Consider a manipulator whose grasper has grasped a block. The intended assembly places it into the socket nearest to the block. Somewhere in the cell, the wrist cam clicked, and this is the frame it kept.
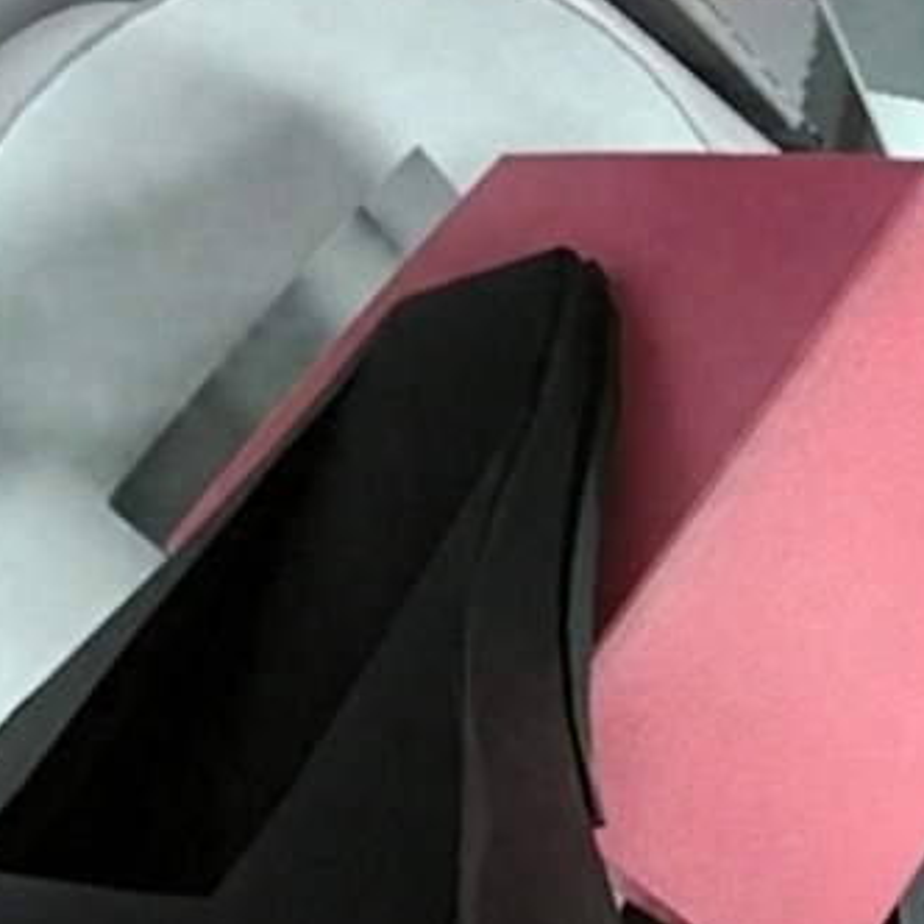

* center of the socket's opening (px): (415, 464)
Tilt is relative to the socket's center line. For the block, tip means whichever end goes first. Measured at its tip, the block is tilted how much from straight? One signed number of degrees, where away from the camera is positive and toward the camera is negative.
-4°
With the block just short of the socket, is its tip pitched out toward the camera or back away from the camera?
Out toward the camera
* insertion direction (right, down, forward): [-0.59, -0.18, 0.79]
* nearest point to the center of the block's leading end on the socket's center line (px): (490, 487)
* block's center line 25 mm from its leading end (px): (623, 543)
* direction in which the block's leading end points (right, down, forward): [-0.63, -0.22, 0.75]
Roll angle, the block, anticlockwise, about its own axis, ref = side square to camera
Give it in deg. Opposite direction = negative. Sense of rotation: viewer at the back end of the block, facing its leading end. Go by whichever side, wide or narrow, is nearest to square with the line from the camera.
-23
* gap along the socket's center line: 18.8 mm
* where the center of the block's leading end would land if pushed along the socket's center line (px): (413, 472)
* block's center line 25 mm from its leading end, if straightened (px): (614, 535)
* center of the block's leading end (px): (487, 495)
